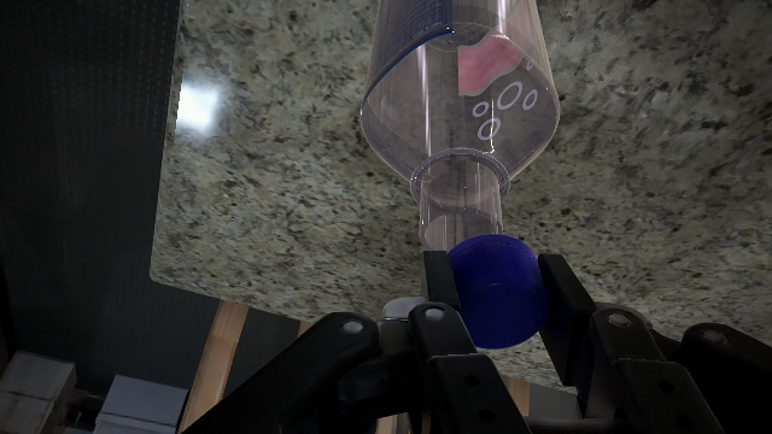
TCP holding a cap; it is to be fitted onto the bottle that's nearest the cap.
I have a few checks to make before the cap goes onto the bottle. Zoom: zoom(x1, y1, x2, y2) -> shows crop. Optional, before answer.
zoom(390, 170, 600, 380)
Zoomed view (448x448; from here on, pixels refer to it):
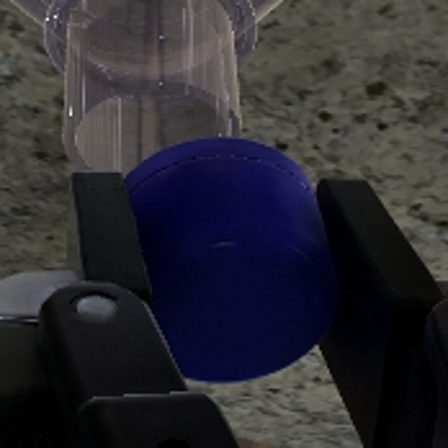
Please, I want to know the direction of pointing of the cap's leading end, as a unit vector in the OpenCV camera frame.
[0.02, -0.59, 0.81]
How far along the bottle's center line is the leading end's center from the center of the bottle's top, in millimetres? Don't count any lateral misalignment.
6.4 mm
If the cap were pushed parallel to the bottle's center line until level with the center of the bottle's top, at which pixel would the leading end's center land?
(208, 183)
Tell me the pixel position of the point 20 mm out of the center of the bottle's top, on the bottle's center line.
(154, 258)
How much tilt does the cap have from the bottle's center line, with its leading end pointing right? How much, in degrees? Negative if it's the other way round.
-5
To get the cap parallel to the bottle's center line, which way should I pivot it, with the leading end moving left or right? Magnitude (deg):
right, 5°
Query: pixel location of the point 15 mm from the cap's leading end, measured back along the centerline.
(225, 293)
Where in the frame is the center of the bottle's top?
(151, 140)
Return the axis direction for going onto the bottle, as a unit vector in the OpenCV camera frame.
[0.07, -0.75, 0.66]
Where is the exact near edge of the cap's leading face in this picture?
(206, 136)
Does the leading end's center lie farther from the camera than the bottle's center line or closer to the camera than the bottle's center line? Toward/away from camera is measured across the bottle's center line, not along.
farther
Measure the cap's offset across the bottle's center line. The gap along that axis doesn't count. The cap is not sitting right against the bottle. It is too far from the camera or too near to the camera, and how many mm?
Too far from the camera, by 10.2 mm.
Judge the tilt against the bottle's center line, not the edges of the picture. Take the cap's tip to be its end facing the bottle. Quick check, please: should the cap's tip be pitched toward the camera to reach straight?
Yes
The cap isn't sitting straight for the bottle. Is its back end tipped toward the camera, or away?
Toward
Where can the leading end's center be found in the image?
(210, 218)
